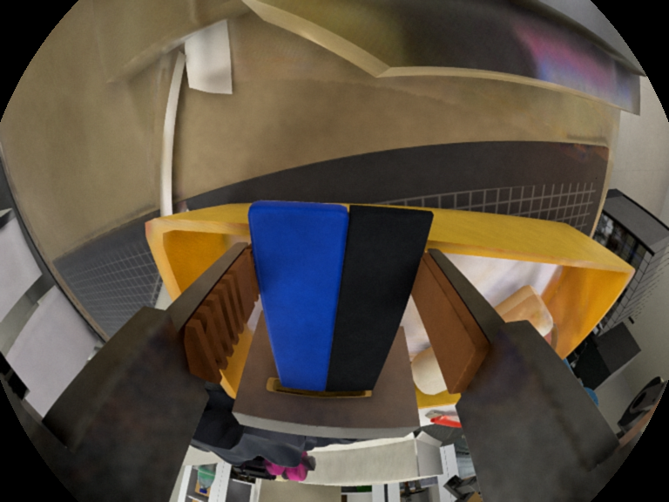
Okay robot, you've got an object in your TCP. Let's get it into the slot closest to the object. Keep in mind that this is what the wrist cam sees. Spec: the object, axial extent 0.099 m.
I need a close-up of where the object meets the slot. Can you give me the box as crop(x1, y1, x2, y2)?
crop(180, 170, 440, 430)
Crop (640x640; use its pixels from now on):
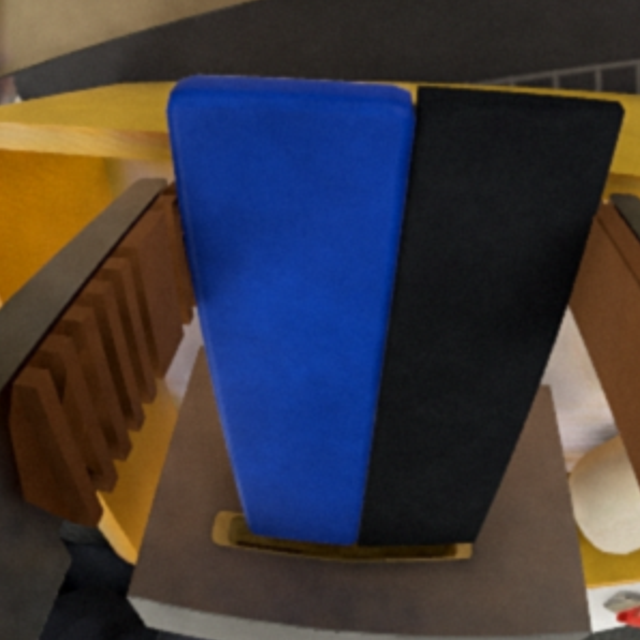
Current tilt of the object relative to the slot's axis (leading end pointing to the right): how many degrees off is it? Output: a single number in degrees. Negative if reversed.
4
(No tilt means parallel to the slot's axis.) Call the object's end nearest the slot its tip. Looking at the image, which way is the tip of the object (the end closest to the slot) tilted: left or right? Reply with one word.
right
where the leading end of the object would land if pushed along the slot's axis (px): (362, 544)
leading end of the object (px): (364, 536)
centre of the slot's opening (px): (343, 544)
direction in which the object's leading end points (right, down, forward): [-0.07, 0.82, 0.57]
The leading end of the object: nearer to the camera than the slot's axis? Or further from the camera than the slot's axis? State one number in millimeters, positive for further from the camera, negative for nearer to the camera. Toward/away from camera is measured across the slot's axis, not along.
1.1
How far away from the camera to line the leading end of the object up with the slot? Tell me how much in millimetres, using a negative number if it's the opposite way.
-1.1
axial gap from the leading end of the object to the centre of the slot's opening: 4.4 mm
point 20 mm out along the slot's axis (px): (353, 505)
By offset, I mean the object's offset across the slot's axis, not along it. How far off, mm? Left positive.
-3.8 mm
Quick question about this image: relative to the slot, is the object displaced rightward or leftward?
It's displaced rightward.
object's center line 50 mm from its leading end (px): (382, 401)
